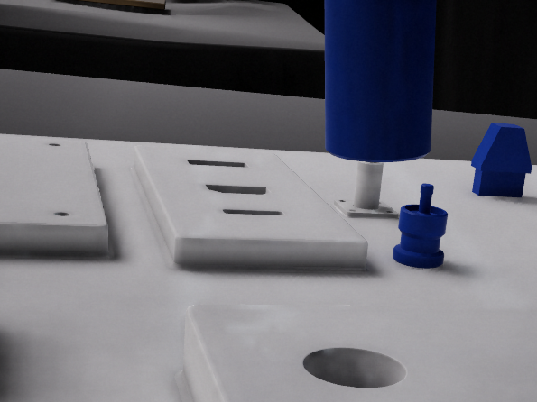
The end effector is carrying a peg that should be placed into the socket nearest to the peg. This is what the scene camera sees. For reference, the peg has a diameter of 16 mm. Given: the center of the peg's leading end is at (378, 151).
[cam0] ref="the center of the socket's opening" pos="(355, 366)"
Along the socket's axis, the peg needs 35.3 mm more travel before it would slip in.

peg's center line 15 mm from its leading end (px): (379, 49)
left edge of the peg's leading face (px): (325, 150)
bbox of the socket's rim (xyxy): [304, 347, 405, 387]
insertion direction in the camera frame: [-0.12, 0.93, 0.35]
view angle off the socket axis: 68 deg
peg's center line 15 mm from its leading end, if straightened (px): (389, 49)
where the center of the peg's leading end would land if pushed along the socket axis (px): (354, 365)
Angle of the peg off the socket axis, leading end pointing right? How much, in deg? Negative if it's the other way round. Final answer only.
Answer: +5
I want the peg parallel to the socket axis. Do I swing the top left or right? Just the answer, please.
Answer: right
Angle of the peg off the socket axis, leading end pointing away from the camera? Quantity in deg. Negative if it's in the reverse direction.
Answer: +2
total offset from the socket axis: 0 mm
